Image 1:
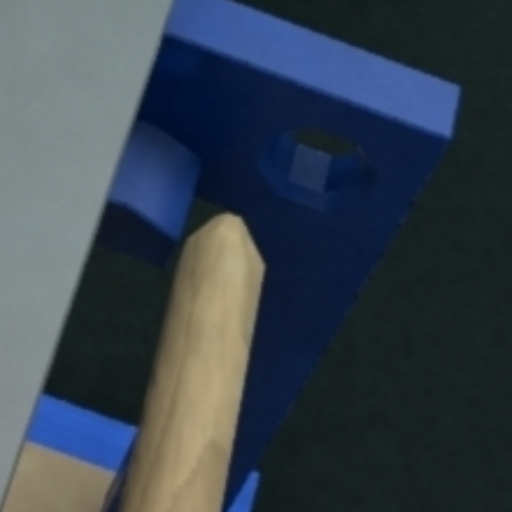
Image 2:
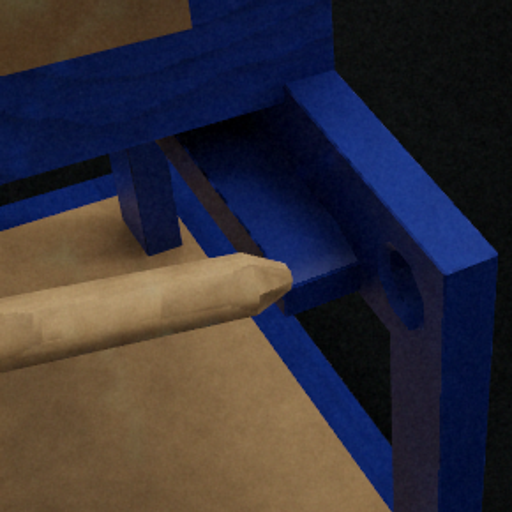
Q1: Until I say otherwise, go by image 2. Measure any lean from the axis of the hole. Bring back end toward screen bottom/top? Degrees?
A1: Toward screen bottom, 8°

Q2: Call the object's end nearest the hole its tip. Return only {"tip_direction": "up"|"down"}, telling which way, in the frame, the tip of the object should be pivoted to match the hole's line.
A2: {"tip_direction": "up"}

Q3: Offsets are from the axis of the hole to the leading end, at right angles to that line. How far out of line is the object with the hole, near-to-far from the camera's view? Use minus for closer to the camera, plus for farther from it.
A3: +4.2 mm

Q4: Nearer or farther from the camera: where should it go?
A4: nearer

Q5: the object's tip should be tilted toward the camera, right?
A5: yes

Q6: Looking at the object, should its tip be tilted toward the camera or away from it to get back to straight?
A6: toward

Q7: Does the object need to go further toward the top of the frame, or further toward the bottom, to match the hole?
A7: Further toward the bottom

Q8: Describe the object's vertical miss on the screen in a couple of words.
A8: Too far up
